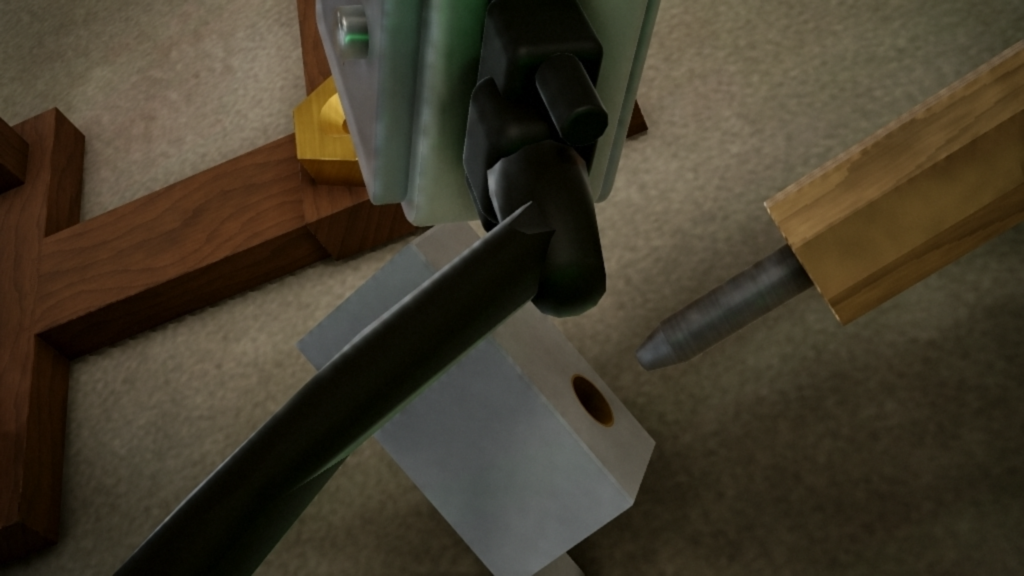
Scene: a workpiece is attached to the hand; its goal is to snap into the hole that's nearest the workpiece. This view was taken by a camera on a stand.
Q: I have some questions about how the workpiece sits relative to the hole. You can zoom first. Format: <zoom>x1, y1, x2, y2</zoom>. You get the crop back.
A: <zoom>480, 160, 750, 430</zoom>
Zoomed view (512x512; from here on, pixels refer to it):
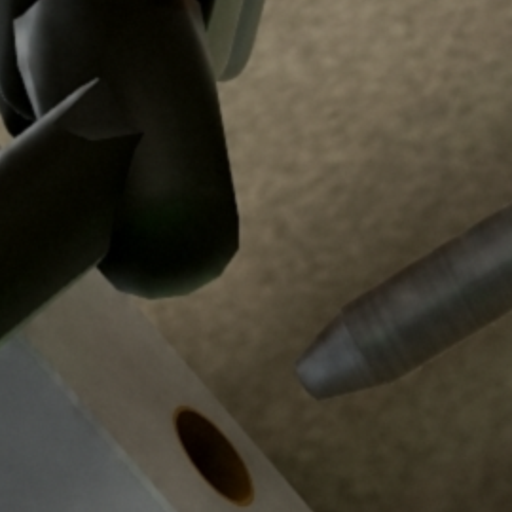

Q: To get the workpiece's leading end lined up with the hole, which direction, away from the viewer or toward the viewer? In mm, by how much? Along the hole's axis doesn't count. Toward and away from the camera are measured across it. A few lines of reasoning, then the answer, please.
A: Leading end at (304, 382), hole at (213, 455)
Gap along the axis ≈ 13.2 mm
Pushed straight in, it lands at (192, 467)
Its miss has a component of 23.8 px toward the viewer
Scale that way ≈ 4.18 px/mm
Offset = 23.8 / 4.18 = 5.7 mm
Answer: 5.7 mm away

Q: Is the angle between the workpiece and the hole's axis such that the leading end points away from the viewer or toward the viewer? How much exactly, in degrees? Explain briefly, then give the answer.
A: Leading end at (304, 382)
10 mm back along its center line: (403, 322)
If it were straight, that would be at (393, 315)
The difference has a component of 5.0 px away from the viewer
At about 3.24 px/mm, that's 5.0 / 3.24 = 1.5 mm
Its rear end leans asin(1.5 / 10) = 9° that way, so its leading end points toward the viewer
Answer: 9° toward
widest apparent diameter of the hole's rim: 110 px
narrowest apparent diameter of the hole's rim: 41 px
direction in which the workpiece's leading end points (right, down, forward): [-0.82, 0.53, 0.23]
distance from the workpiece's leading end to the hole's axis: 5.7 mm
